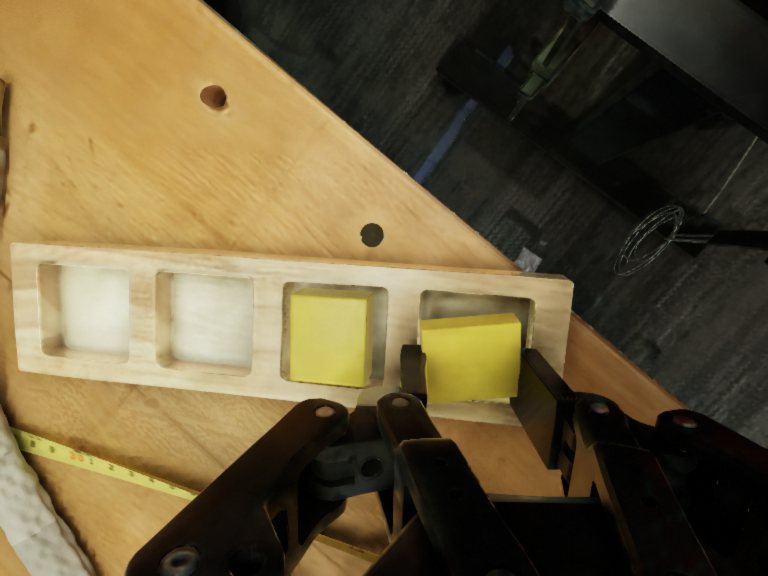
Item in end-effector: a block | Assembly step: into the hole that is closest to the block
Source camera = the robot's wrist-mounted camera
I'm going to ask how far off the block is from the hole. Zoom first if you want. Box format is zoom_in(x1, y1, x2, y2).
zoom_in(310, 220, 580, 490)
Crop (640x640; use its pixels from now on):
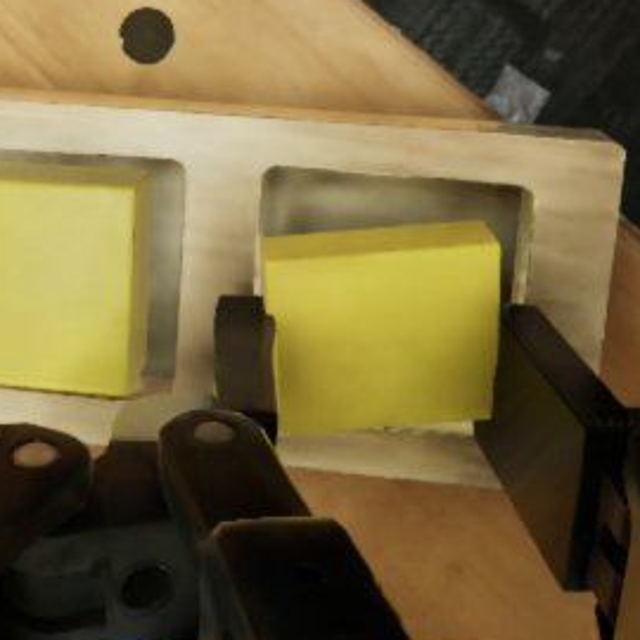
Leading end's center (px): x=371, y=312
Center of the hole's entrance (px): x=385, y=303
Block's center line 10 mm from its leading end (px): x=383, y=341
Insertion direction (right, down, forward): [0.15, -0.13, 0.98]

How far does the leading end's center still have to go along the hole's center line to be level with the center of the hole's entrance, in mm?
Hard to tell from nearly end-on: about 0 to 14 mm. A side view would settle it.
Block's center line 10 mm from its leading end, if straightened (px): x=372, y=331
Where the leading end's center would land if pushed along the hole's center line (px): x=371, y=305

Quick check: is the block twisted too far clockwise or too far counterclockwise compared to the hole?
counterclockwise

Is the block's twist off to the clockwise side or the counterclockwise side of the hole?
counterclockwise

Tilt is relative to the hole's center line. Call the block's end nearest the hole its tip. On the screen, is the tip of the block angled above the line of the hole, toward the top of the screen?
Yes

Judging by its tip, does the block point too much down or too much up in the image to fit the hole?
up

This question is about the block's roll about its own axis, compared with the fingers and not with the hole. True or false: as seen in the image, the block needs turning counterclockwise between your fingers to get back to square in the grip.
False

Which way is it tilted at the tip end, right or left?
left

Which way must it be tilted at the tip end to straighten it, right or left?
right
